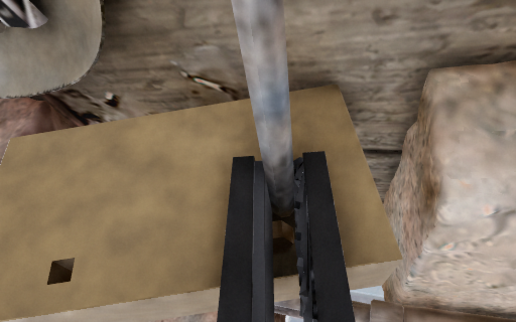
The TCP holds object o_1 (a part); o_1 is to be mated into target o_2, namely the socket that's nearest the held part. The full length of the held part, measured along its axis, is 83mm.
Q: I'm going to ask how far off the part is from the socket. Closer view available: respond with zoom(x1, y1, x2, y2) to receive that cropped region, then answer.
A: zoom(200, 140, 330, 270)
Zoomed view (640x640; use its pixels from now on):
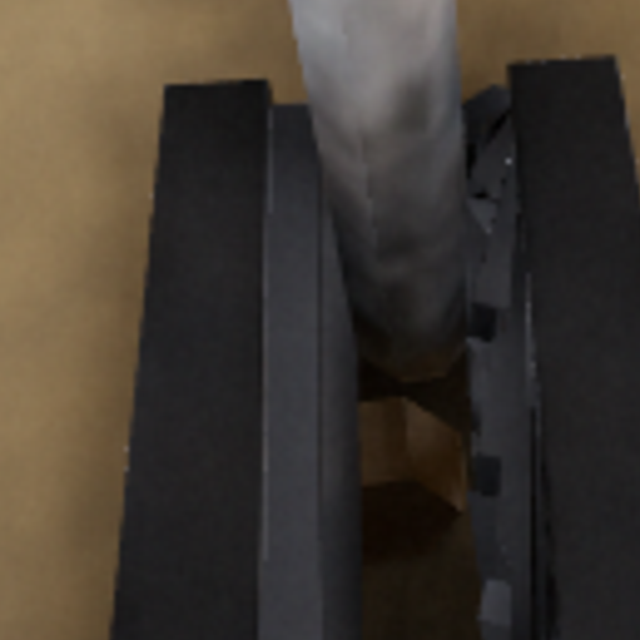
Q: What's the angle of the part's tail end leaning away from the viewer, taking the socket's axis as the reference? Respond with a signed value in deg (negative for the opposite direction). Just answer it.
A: 1
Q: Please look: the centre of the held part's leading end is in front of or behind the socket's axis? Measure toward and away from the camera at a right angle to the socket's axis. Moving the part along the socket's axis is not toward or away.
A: Behind
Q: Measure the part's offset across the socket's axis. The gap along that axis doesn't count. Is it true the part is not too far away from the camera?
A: No
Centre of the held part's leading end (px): x=413, y=332
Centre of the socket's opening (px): x=382, y=478
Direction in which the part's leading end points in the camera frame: [0.12, 0.56, 0.82]
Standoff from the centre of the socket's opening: 5 mm
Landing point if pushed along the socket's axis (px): x=416, y=359
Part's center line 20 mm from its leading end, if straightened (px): x=400, y=192
